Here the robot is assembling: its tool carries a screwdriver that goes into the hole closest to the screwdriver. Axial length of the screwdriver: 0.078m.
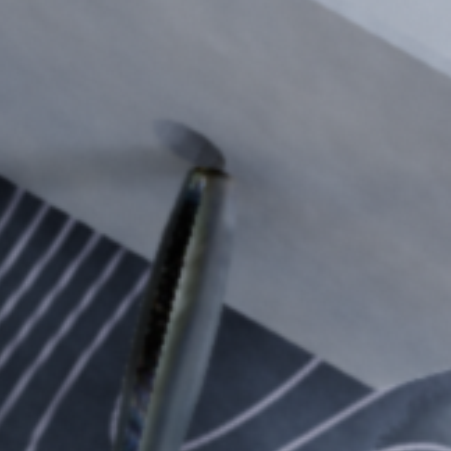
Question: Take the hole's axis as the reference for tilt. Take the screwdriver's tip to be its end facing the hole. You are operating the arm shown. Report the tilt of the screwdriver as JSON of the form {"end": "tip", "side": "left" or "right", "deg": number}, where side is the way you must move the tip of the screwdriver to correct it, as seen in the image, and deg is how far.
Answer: {"end": "tip", "side": "right", "deg": 14}
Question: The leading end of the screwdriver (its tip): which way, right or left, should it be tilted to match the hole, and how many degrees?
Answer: Right, 14°
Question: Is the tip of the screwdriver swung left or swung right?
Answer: It's swung left.
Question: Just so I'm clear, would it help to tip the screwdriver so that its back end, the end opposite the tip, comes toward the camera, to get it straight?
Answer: No
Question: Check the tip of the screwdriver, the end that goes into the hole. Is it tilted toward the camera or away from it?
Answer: Away from it
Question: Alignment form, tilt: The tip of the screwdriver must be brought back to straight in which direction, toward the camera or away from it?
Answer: The tip must be brought back 4° toward the camera.
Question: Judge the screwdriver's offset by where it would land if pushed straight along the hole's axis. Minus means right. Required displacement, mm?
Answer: 3.5 mm
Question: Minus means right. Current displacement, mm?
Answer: -3.5 mm
